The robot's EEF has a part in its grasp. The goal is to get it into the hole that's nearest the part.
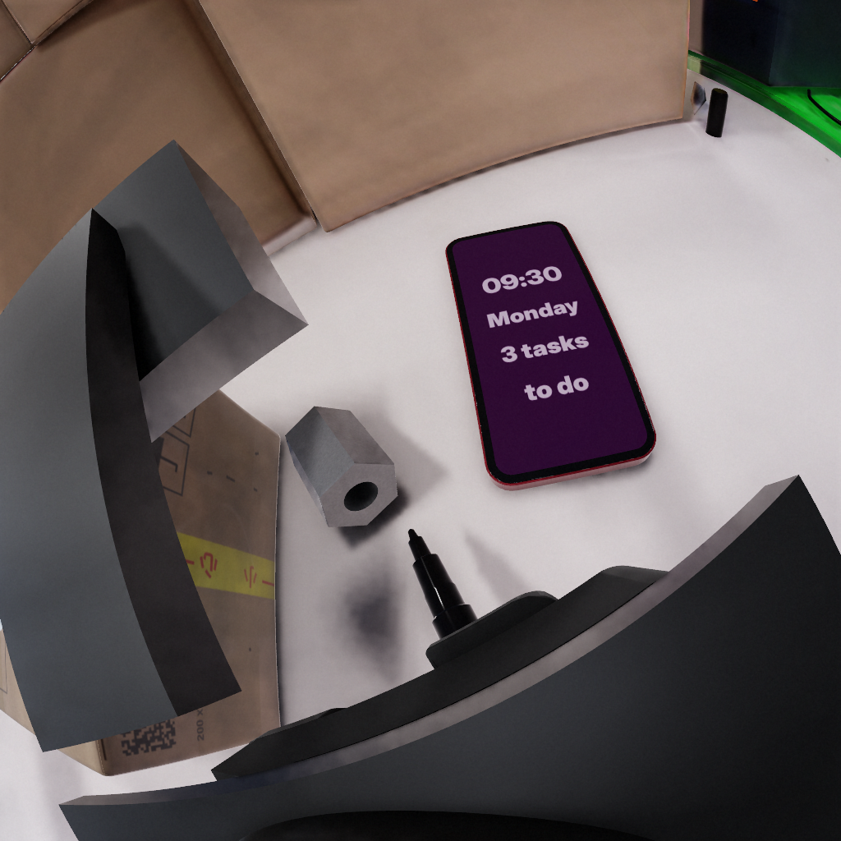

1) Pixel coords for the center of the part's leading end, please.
(409, 528)
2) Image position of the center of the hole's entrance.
(361, 496)
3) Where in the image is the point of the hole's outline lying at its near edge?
(353, 486)
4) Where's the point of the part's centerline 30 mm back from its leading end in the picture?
(443, 597)
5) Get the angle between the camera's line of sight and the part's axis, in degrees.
60°
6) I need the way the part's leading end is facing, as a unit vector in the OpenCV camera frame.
[-0.38, -0.63, 0.68]
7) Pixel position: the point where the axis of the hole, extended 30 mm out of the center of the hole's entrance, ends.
(399, 550)
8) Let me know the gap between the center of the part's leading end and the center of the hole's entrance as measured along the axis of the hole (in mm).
21.5 mm
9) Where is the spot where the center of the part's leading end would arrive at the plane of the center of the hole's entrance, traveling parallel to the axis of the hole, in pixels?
(382, 492)
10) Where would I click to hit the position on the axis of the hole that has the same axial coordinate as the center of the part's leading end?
(387, 534)
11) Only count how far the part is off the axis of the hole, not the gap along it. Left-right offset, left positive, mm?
-7.6 mm
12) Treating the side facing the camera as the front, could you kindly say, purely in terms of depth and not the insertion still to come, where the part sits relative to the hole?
Behind it
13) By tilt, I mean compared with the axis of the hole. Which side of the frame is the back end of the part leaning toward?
Left
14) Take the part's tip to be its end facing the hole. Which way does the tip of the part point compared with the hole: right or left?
Right
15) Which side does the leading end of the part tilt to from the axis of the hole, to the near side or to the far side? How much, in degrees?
Near side, 2°
